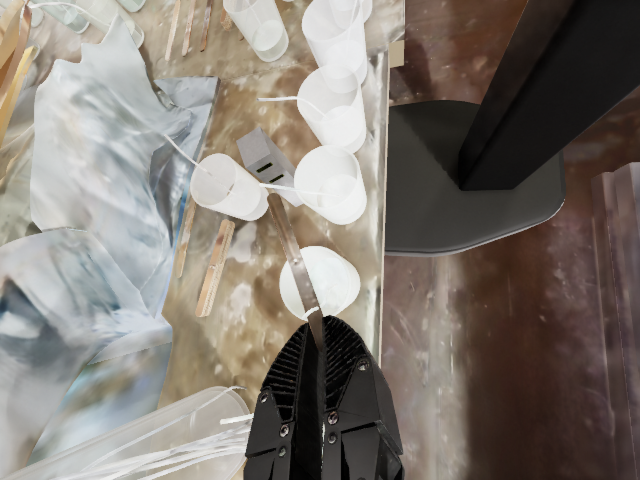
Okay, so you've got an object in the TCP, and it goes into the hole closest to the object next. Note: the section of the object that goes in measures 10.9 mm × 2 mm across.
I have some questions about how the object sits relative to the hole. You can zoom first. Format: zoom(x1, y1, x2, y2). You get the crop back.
zoom(210, 130, 320, 240)
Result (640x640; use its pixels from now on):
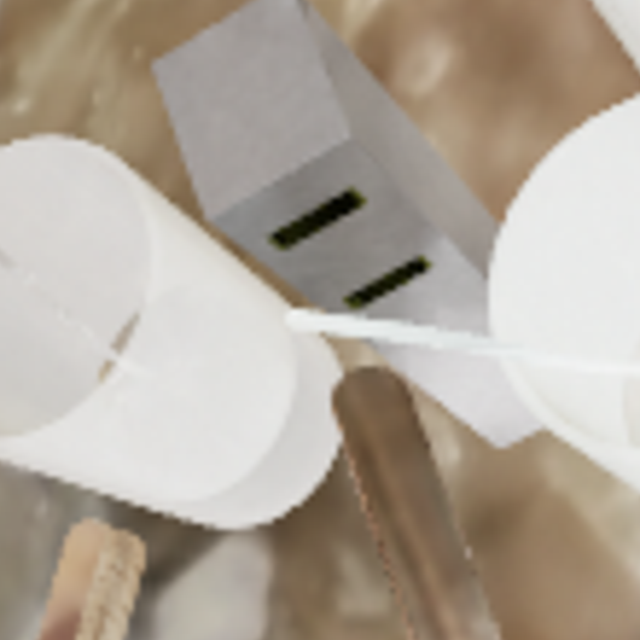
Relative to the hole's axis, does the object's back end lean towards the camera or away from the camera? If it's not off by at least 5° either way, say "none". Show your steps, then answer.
Leading end at (359, 369)
30 mm back along its center line: (426, 560)
If it were straight, that would be at (431, 560)
The difference has a component of 1.1 px towards the camera
At about 2.89 px/mm, that's 1.1 / 2.89 = 0.4 mm
Its back end leans asin(0.4 / 30) = 1° that way, so its leading end points away from the camera
So: none
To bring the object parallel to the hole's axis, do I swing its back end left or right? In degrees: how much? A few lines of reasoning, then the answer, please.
Leading end at (359, 369)
30 mm back along its center line: (426, 560)
If it were straight, that would be at (431, 560)
The difference has a component of 4.1 px left
At about 7.68 px/mm, that's 4.1 / 7.68 = 0.5 mm
Its back end leans asin(0.5 / 30) = 1° that way, so its leading end points right
So: 1° right
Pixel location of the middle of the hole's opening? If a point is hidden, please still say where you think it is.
(317, 219)
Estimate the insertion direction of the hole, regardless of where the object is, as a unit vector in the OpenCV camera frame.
[-0.37, -0.89, 0.28]
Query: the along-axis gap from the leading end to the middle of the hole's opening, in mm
23.2
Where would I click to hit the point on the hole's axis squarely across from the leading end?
(369, 357)
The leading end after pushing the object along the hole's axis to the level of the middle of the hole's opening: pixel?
(308, 232)
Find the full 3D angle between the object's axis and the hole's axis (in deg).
1
